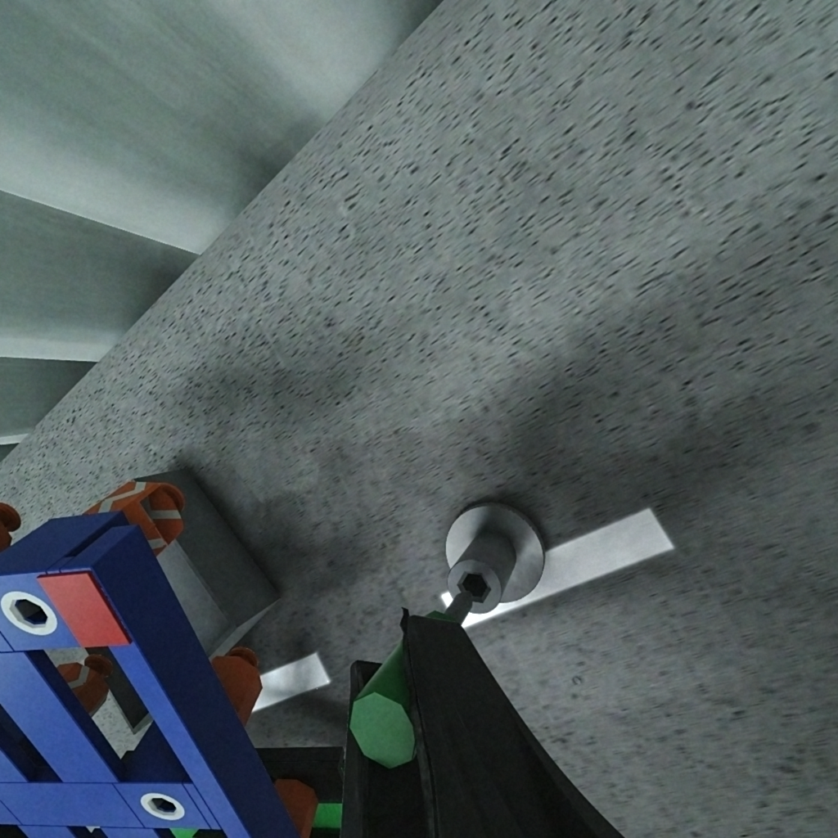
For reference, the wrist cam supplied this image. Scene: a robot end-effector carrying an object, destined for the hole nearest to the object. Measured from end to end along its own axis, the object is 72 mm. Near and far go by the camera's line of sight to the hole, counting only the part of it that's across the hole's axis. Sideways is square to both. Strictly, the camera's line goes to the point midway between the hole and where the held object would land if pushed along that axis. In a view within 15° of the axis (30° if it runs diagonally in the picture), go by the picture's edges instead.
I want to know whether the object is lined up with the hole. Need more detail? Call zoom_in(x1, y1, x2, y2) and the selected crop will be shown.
zoom_in(430, 560, 530, 660)
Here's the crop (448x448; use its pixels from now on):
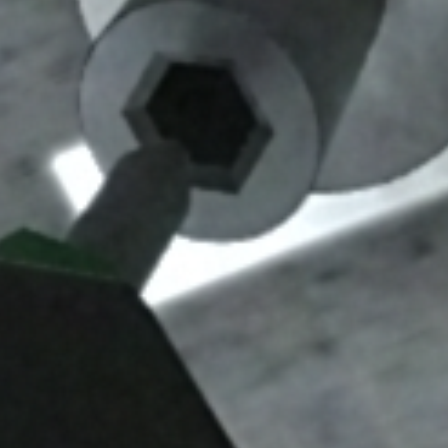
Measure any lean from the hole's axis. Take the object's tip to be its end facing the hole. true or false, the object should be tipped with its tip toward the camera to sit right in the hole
true
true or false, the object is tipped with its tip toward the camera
false
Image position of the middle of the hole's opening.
(197,122)
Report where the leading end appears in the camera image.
(172,156)
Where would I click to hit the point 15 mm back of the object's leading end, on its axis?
(120,237)
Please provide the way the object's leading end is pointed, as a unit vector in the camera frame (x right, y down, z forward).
[0.37, -0.04, 0.93]
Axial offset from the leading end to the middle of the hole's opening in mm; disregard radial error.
5.9 mm
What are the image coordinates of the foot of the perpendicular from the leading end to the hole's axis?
(179,153)
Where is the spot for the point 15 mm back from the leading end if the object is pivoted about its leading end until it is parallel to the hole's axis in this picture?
(120,245)
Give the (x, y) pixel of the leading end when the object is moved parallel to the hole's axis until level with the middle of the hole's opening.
(190,125)
